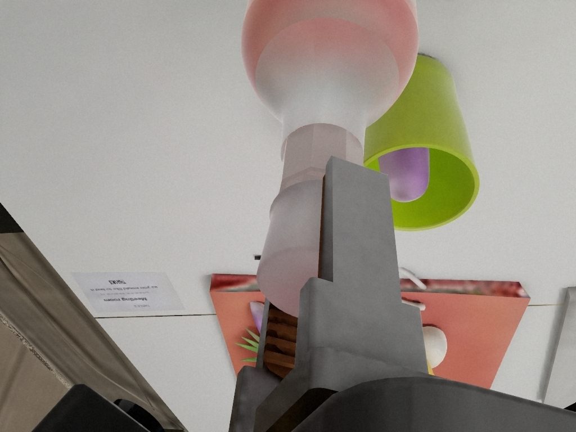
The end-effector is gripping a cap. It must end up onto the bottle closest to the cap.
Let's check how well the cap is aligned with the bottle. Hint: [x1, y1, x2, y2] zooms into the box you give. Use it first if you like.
[250, 130, 450, 330]
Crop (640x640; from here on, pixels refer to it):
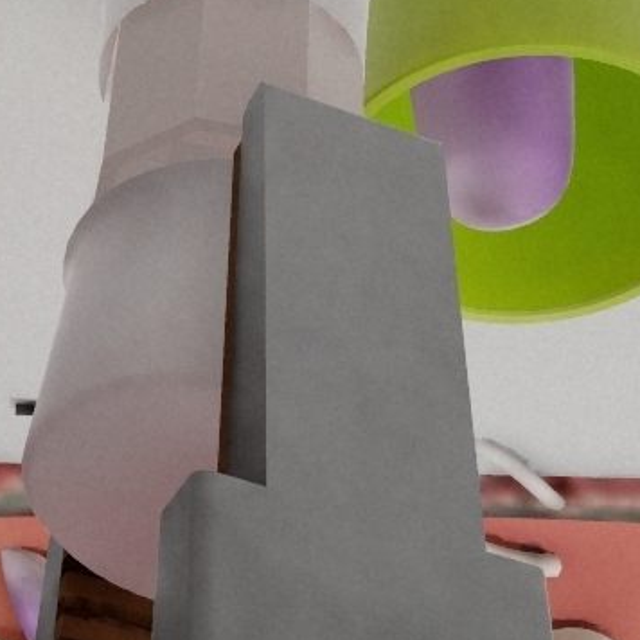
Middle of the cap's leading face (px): (246, 298)
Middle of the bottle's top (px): (222, 217)
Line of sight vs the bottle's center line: 47 deg
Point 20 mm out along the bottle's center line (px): (209, 399)
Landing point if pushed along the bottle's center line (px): (250, 220)
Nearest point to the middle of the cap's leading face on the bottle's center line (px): (216, 295)
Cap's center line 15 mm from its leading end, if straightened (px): (238, 441)

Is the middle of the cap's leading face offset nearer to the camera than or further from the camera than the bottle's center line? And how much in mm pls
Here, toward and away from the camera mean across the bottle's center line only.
0 mm

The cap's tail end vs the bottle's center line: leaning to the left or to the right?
Left

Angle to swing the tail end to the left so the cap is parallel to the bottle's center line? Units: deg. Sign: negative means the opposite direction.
-5

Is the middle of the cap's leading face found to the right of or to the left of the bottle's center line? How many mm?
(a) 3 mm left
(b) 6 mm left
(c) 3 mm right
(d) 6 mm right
c

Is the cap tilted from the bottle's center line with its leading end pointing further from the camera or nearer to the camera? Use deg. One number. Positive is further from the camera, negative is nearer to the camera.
2

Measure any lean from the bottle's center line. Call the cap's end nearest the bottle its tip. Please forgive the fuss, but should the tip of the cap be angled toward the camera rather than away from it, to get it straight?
Yes
